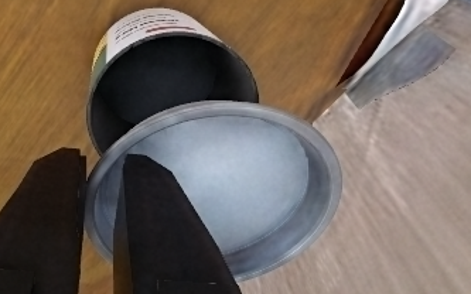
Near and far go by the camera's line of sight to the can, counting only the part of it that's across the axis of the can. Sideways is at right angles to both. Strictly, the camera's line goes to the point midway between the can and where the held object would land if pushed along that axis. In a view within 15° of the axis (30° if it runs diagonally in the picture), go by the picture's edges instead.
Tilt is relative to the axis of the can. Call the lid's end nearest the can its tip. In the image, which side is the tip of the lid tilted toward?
Right

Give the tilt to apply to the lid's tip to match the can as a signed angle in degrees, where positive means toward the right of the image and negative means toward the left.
-3°

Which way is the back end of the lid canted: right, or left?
It's canted left.

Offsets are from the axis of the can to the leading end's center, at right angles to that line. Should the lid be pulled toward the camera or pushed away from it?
pulled

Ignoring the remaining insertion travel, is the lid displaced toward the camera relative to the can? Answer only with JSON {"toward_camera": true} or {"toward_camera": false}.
{"toward_camera": false}

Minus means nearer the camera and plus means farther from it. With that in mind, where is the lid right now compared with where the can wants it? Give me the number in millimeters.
+5.4 mm

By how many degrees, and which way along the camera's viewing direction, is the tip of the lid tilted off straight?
7° toward the camera

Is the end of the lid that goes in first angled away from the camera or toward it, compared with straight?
toward

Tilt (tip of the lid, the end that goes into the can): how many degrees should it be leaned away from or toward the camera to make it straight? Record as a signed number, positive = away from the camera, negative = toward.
7°
